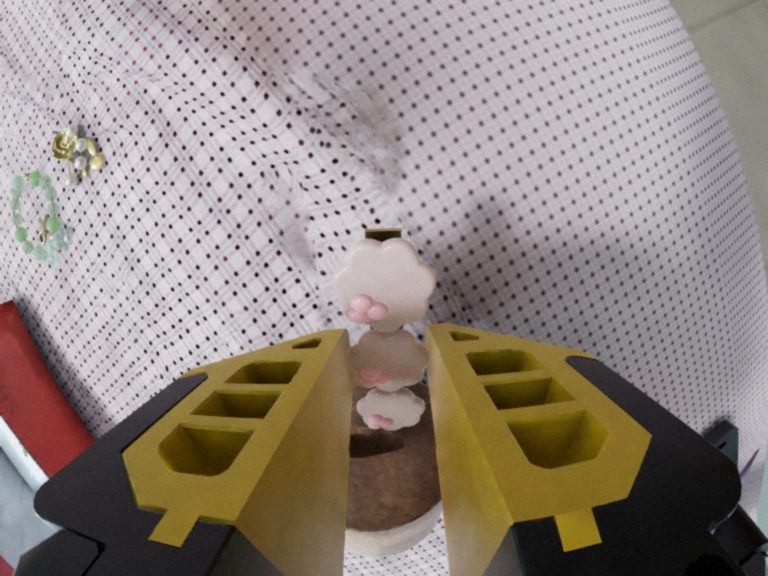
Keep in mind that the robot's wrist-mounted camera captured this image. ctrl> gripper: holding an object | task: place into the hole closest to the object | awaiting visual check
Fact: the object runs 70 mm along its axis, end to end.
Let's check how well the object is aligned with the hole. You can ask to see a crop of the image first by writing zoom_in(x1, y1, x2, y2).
zoom_in(290, 240, 550, 500)
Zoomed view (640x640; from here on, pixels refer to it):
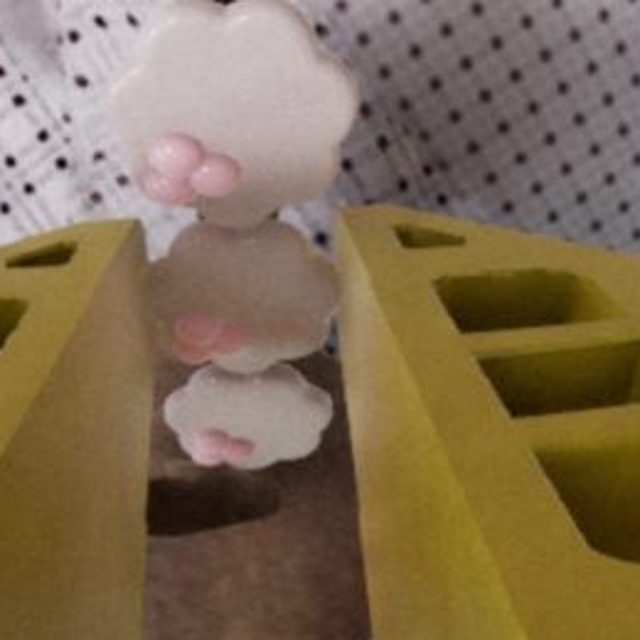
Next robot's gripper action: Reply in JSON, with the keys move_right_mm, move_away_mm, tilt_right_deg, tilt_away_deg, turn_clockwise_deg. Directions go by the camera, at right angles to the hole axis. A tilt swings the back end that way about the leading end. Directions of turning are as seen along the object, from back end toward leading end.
{"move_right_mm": -7.6, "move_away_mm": -2.9, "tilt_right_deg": 0, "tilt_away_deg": 0, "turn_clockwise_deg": 0}
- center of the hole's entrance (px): (192, 497)
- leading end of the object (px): (251, 462)
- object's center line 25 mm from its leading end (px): (246, 352)
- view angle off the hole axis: 25°
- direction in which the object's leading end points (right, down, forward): [0.04, 0.74, 0.67]
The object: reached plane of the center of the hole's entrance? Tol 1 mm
no
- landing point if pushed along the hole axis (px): (251, 472)
